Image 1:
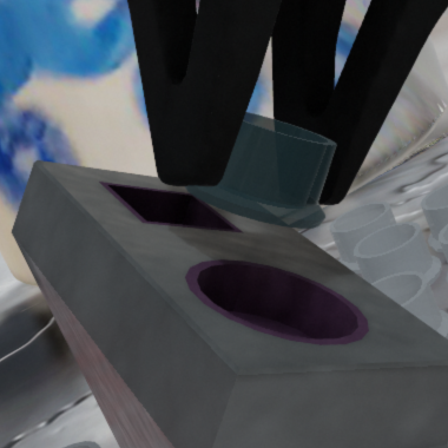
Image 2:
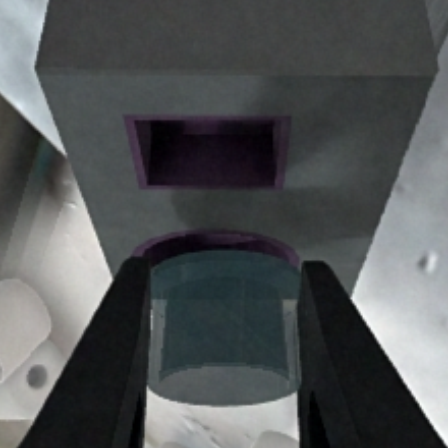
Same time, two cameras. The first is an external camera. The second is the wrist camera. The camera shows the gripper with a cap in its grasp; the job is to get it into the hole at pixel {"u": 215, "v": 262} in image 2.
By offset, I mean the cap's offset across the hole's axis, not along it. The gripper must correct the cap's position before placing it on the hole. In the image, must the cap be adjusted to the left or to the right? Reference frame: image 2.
To the left

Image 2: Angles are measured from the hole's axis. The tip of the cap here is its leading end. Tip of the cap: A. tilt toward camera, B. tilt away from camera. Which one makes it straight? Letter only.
A

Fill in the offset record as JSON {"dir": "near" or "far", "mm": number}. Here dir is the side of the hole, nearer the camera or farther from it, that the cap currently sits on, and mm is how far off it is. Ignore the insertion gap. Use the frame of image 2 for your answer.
{"dir": "near", "mm": 16}
